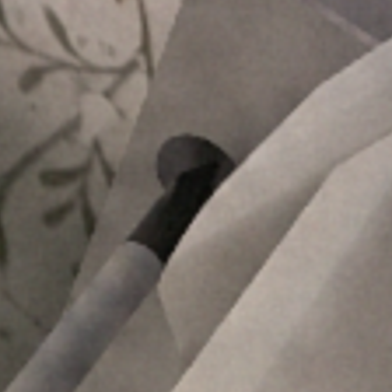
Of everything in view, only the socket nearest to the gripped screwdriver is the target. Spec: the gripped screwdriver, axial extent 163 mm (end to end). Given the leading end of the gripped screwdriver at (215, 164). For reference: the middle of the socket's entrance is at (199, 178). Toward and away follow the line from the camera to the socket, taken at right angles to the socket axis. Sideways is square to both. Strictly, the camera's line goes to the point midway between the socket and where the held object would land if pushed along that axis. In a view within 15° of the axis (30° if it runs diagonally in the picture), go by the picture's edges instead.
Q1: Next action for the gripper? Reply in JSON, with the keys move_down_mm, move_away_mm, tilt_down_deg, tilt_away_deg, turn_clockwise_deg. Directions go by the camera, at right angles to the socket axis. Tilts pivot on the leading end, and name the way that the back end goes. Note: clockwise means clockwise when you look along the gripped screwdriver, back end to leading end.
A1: {"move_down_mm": -0.1, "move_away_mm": 4.1, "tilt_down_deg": -7, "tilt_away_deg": -8, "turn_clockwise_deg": 0}

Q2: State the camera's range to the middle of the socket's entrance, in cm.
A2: 17.5 cm

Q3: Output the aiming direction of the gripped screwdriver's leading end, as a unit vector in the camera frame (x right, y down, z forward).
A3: [0.56, -0.71, 0.42]

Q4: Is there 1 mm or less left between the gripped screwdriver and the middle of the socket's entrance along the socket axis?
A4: Yes

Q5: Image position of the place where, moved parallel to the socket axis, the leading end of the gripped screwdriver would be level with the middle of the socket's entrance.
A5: (219, 160)

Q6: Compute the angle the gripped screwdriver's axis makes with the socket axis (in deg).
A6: 10.1°
